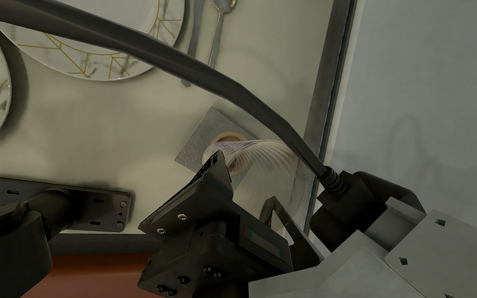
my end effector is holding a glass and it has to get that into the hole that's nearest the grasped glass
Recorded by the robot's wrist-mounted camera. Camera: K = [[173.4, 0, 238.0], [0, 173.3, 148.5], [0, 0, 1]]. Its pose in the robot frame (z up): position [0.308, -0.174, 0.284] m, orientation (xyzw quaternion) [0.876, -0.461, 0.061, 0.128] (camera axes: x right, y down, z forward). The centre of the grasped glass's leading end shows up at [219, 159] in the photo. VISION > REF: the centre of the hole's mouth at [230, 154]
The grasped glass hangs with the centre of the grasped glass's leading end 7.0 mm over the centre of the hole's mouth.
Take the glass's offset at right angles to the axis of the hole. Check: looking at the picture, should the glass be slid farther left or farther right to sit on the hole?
Farther right
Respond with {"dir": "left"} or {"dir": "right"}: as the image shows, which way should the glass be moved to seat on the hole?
{"dir": "right"}
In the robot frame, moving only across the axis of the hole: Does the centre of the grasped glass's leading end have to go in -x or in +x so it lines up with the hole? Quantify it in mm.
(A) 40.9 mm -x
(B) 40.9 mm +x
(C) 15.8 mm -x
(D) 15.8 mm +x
D
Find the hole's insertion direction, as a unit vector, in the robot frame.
[0.00, 0.00, -1.00]
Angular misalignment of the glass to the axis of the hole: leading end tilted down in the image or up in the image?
down
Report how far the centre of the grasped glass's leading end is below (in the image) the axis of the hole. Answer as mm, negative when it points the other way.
6.0
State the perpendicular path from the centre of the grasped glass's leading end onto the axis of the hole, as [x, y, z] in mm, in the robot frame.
[15.8, -11.7, 0.0]
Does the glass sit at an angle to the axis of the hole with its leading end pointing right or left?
left
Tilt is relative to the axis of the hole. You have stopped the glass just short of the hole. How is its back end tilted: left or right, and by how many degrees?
Right, 8.5°
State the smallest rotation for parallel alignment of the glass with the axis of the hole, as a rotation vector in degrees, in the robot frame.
[-5, -7, 0]
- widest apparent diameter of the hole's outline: 37 px
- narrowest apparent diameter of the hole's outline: 36 px
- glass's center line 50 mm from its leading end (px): [229, 165]
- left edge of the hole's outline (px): [211, 155]
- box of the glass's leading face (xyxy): [202, 141, 236, 176]
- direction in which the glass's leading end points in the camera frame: [-0.37, -0.12, 0.92]
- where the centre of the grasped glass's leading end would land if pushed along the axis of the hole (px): [219, 158]
